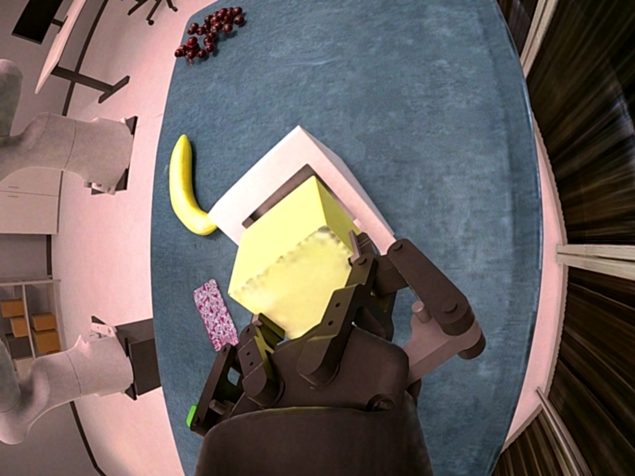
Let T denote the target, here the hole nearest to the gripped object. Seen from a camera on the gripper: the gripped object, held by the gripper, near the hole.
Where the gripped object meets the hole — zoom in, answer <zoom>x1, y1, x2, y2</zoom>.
<zoom>230, 100, 480, 350</zoom>
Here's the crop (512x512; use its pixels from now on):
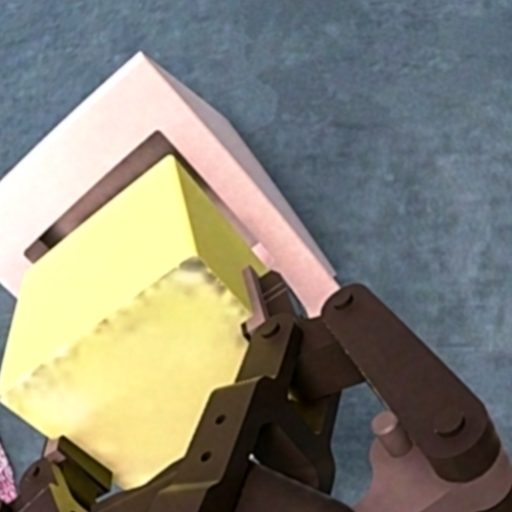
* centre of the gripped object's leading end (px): [155, 278]
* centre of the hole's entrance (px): [149, 256]
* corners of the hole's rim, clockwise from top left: [20, 252], [158, 127], [276, 261], [144, 366]
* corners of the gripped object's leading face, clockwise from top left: [23, 271], [170, 152], [282, 285], [144, 379]
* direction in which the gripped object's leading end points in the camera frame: [-0.09, -0.52, 0.85]
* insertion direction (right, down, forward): [-0.09, -0.41, 0.91]
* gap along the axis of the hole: 14 mm
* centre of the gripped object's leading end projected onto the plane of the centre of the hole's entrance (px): [153, 264]
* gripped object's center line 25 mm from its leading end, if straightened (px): [159, 309]

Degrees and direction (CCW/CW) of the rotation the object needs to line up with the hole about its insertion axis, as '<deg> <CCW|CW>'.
2.1 CCW

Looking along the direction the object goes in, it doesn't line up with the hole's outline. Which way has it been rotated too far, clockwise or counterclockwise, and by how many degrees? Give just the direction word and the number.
clockwise 2.1

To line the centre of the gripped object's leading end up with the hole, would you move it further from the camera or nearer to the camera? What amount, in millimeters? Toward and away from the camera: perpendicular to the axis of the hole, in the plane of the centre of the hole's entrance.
3 mm nearer

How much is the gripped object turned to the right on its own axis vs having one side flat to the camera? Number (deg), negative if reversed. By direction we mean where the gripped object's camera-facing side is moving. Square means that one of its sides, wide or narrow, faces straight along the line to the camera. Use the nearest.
-33.8

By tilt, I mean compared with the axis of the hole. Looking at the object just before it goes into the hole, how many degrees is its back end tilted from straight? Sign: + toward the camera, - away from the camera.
-7.1°

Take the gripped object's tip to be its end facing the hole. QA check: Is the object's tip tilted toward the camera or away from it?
The tip is tilted 7.1° toward the camera.
